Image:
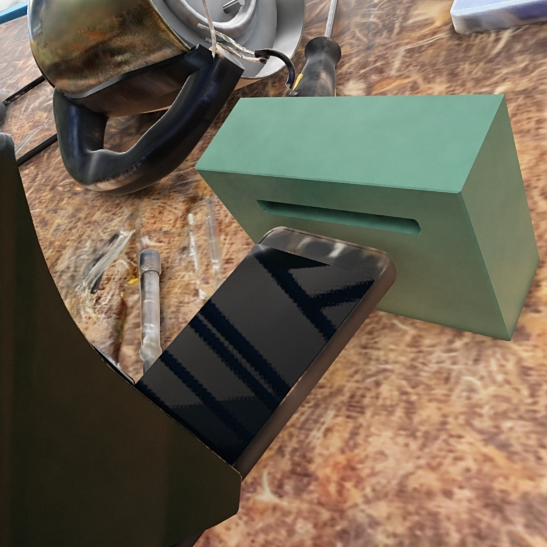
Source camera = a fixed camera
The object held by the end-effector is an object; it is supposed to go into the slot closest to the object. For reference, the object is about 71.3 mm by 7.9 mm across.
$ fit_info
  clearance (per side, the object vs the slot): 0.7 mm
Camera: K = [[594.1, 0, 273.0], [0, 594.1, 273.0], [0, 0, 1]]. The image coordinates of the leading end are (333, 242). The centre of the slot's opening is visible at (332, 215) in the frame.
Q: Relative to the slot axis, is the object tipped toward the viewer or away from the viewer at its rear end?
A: away
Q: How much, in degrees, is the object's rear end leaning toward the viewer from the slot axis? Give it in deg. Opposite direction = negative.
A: -4
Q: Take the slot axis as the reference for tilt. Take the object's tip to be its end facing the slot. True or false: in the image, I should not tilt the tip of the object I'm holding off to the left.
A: False
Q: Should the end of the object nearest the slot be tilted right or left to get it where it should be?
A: left
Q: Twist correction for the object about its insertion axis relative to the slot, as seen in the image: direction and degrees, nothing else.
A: clockwise 11°
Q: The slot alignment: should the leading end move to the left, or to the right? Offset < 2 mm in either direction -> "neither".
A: left
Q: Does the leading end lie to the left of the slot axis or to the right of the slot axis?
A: right
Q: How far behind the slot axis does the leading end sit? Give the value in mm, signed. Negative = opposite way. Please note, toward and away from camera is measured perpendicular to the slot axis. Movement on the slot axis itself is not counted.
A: 2.4
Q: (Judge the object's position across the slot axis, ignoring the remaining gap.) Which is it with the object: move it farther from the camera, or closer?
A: Move it closer to the camera, 2.4 mm.
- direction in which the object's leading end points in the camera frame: [0.62, -0.74, 0.26]
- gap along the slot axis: 8.6 mm
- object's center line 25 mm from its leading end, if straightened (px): (304, 297)
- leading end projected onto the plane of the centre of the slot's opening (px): (342, 224)
